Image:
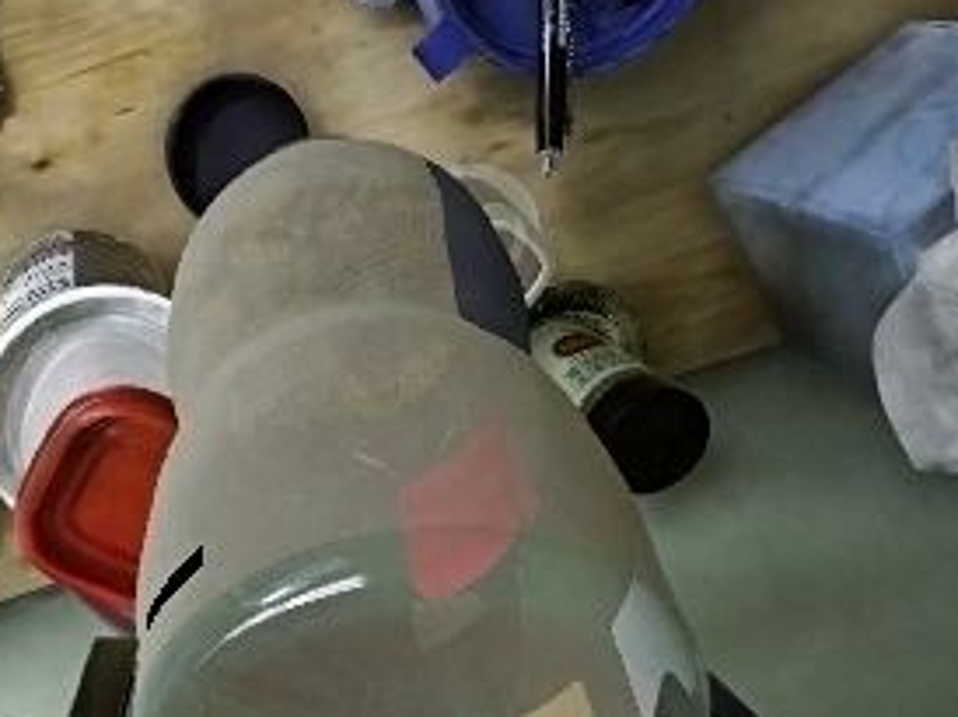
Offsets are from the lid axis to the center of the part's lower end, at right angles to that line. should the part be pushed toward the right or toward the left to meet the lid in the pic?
toward the right
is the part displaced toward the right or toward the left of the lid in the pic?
toward the left
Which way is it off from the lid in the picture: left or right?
Left
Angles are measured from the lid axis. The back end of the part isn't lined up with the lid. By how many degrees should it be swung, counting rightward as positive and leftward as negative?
+8°
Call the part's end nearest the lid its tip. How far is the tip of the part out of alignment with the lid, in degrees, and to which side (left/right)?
8 degrees, right
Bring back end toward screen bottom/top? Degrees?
Toward screen top, 11°
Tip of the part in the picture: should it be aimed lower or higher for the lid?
lower
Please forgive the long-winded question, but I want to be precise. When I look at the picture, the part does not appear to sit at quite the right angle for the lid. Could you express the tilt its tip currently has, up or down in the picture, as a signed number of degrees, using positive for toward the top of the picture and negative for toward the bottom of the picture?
+11°
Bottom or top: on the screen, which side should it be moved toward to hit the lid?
bottom
